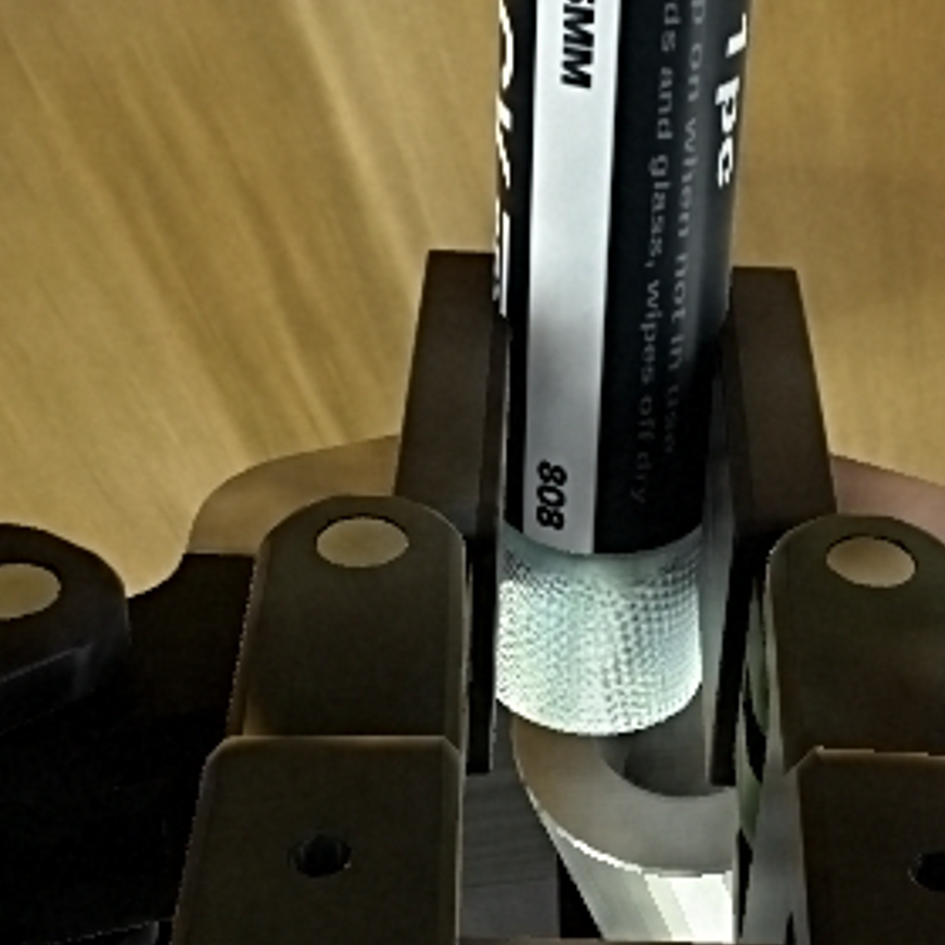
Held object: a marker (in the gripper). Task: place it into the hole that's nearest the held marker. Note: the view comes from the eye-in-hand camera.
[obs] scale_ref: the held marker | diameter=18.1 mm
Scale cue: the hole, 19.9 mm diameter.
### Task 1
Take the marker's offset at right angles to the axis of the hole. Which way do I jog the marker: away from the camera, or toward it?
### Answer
away
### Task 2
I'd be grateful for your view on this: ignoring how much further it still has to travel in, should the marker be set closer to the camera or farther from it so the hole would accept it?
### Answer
farther
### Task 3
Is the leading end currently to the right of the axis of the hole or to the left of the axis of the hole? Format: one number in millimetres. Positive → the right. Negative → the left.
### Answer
-7.4
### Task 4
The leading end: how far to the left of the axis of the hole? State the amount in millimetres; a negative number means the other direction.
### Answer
7.4
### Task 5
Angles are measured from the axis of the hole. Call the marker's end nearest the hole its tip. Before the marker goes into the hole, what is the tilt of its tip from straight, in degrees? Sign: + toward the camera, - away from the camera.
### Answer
+16°
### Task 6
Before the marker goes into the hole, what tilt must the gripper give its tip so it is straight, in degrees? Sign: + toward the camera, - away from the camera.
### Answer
-16°
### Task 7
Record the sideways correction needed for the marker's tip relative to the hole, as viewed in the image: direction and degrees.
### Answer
Right, 20°
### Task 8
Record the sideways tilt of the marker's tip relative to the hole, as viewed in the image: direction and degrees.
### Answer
Left, 20°
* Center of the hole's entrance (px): (697,696)
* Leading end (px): (592,666)
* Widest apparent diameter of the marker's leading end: 219 px
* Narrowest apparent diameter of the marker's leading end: 133 px
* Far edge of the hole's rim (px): (662,610)
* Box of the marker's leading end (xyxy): [482, 603, 701, 736]
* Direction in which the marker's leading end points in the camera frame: [-0.06, 0.85, 0.53]
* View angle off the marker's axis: 53°
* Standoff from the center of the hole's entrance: 11.6 mm
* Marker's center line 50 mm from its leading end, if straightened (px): (414,251)
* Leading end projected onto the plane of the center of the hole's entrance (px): (622,736)
